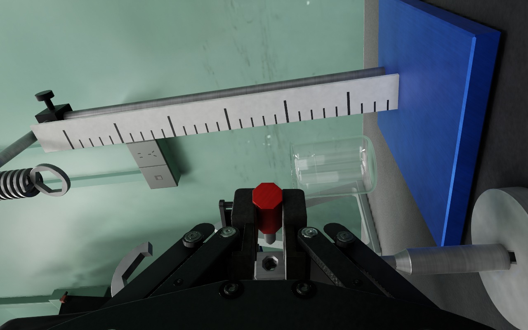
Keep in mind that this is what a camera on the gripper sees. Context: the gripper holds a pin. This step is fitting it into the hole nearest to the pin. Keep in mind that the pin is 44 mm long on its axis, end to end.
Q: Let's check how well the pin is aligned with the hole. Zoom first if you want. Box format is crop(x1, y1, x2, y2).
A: crop(210, 200, 310, 300)
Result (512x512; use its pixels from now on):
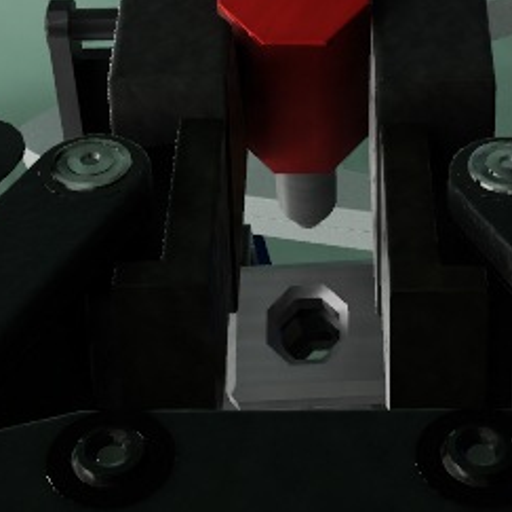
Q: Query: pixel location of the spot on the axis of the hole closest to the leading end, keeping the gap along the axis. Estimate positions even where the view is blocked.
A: (301, 308)
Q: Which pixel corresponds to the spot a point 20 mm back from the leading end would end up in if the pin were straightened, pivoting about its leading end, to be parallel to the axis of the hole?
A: (272, 98)
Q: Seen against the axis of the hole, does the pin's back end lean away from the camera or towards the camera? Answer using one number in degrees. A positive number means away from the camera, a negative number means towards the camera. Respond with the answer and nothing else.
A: -8
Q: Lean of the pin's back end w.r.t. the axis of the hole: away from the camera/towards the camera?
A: towards
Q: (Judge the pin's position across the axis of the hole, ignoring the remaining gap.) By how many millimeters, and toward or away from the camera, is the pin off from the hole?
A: 7.9 mm away from the camera.
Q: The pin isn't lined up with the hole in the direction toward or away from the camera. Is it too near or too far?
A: Too far
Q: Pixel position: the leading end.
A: (308, 214)
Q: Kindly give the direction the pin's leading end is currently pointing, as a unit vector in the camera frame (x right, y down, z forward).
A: [0.04, 0.55, 0.84]
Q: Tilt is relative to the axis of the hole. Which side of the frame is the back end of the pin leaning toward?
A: Right
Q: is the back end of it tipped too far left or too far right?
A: right
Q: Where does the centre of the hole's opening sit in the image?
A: (307, 324)
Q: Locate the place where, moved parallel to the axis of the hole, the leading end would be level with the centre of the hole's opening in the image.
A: (313, 231)
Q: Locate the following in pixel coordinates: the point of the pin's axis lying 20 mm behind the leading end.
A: (302, 121)
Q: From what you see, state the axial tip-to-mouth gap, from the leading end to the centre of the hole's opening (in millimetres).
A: 3.3
